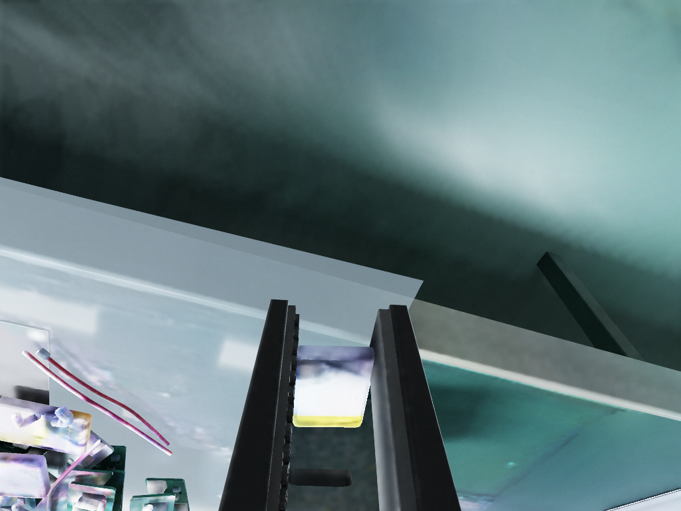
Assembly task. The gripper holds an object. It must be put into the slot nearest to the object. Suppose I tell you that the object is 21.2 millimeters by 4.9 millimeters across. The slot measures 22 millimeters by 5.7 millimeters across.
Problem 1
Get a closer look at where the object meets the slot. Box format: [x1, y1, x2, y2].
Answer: [230, 290, 440, 500]
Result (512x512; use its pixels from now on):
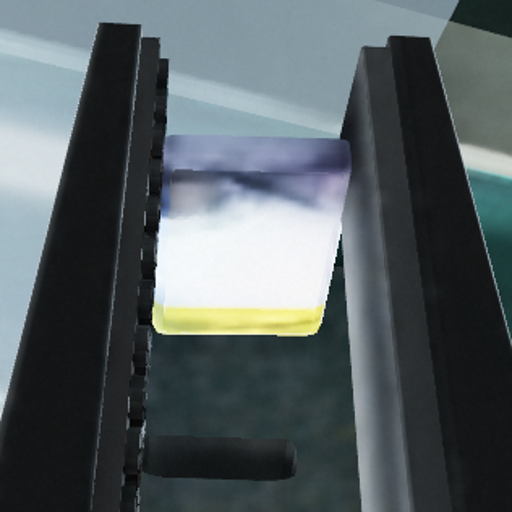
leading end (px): [236, 322]
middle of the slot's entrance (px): [218, 457]
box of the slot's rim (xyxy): [138, 434, 297, 480]
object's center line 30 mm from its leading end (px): [256, 165]
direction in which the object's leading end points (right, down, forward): [-0.09, 0.81, 0.58]
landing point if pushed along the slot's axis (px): [220, 433]
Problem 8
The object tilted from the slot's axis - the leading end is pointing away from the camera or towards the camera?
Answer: away
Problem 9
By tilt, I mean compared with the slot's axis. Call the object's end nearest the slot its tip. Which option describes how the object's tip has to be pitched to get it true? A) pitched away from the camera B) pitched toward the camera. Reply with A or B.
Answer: B
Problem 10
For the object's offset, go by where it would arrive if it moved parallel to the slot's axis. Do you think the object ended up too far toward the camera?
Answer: No
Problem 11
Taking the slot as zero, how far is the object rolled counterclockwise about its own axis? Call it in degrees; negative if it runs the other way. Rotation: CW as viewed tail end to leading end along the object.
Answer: 2
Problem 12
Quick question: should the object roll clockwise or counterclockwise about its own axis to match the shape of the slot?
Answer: clockwise
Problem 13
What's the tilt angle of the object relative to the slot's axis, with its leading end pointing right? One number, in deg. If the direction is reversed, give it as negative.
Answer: 0
